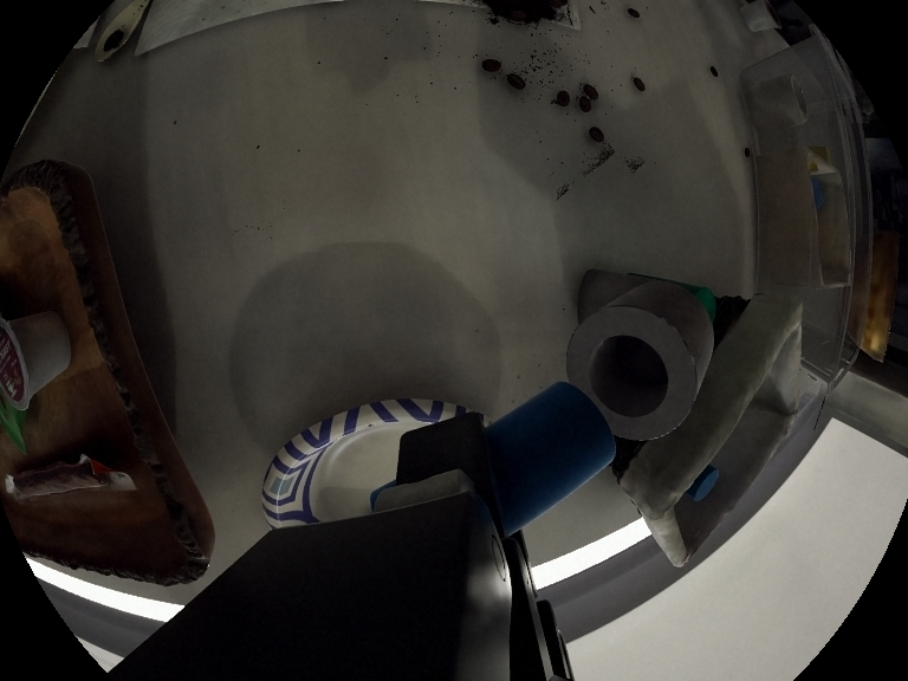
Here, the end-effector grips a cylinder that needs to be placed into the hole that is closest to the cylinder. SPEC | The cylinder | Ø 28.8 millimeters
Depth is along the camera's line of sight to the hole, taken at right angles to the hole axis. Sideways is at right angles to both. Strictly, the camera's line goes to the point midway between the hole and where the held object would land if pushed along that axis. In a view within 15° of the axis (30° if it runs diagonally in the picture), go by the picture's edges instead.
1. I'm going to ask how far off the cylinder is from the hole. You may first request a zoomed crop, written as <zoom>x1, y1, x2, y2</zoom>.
<zoom>450, 230, 700, 480</zoom>
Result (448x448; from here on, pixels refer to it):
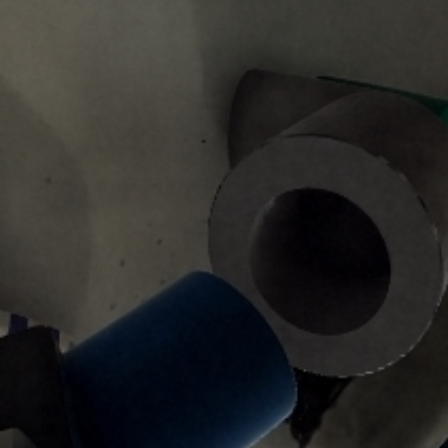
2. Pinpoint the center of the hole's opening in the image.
[316, 264]
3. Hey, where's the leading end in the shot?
[236, 344]
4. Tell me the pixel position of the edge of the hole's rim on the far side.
[273, 310]
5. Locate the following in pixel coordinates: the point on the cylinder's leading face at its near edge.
[261, 311]
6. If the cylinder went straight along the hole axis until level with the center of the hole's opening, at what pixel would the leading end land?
[315, 262]
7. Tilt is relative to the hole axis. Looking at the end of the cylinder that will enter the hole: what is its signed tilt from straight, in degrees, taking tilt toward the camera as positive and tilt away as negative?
24°
